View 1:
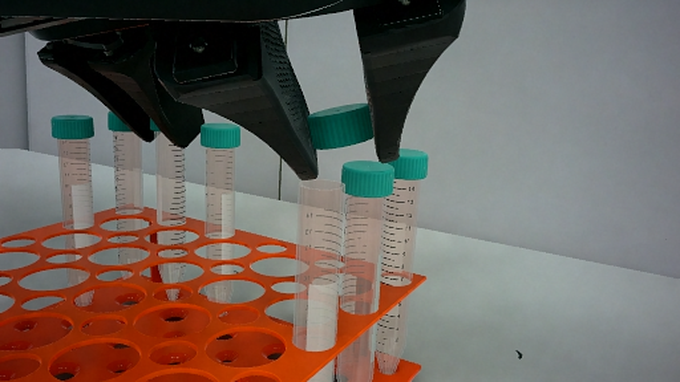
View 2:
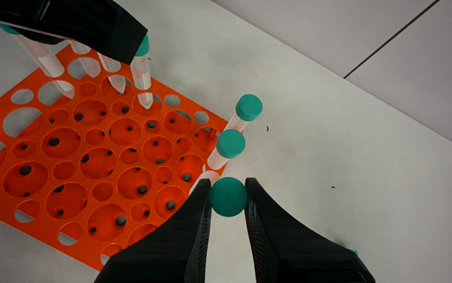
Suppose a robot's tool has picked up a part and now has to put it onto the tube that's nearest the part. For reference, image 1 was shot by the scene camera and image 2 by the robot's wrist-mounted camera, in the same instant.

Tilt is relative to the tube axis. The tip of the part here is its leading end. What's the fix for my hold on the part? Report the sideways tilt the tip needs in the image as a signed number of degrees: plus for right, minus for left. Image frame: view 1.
-14°

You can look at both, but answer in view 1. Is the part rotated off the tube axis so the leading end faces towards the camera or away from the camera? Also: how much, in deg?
0°

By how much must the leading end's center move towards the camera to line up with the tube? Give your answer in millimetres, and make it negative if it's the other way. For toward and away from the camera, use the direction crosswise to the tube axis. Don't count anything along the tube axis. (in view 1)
-11.9

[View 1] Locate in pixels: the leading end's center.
[344, 141]

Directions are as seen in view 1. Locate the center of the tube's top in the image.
[322, 184]

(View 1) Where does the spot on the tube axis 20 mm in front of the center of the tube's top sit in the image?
[324, 128]

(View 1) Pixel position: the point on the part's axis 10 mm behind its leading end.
[338, 111]

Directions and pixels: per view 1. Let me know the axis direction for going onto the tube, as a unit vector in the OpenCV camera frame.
[-0.05, 0.97, 0.25]

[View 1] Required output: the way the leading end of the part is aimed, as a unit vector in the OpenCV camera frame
[0.20, 0.95, 0.24]

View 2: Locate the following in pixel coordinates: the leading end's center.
[228, 197]

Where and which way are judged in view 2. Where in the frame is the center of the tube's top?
[210, 182]

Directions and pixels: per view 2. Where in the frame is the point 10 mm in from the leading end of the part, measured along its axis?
[228, 196]

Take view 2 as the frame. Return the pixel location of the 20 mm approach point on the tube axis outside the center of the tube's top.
[216, 176]

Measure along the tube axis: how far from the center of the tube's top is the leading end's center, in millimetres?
17.8 mm

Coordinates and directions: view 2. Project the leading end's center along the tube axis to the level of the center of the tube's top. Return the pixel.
[221, 200]

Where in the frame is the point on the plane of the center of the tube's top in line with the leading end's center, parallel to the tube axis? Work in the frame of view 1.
[342, 193]

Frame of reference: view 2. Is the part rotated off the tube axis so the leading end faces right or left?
right

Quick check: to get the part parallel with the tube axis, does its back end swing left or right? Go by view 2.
right
